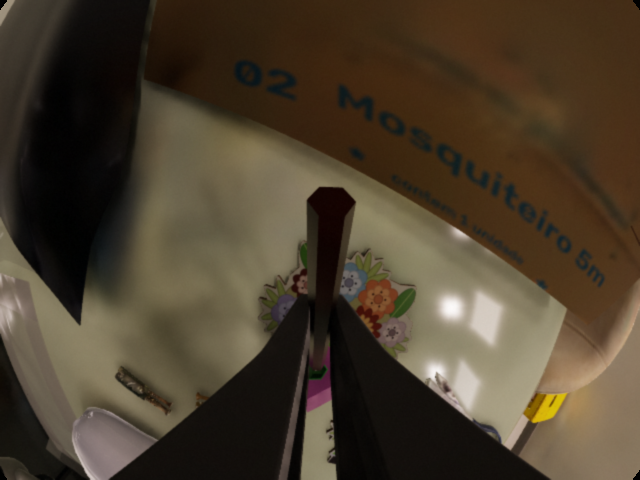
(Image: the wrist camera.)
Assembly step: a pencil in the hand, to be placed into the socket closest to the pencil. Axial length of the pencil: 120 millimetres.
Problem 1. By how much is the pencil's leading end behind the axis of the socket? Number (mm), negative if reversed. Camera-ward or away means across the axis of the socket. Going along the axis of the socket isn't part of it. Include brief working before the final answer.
Leading end at (316, 369), socket at (315, 369)
Gap along the axis ≈ 1.0 mm
Pushed straight in, it lands at (316, 370)
Its miss has a component of 0.7 px toward the viewer
Scale that way ≈ 1.68 px/mm
Offset = 0.7 / 1.68 = 0.4 mm
=> -0.4
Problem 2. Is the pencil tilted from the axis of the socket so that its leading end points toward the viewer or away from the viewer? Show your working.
If it were straight, the pencil would be seen about 20° from end-on
It's seen about 12° from end-on
Its back end leans 20 - 12 = 8° toward the viewer, so its leading end points away from the viewer
=> away
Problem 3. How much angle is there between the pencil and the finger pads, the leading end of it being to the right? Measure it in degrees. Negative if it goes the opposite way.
0
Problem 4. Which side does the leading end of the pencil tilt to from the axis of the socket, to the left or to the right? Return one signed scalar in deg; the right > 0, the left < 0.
-3
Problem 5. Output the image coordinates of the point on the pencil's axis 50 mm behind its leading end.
(318, 342)
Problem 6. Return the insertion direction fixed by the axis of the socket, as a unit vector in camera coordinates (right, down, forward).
[0.04, 0.73, 0.68]
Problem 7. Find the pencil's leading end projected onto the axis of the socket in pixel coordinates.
(315, 369)
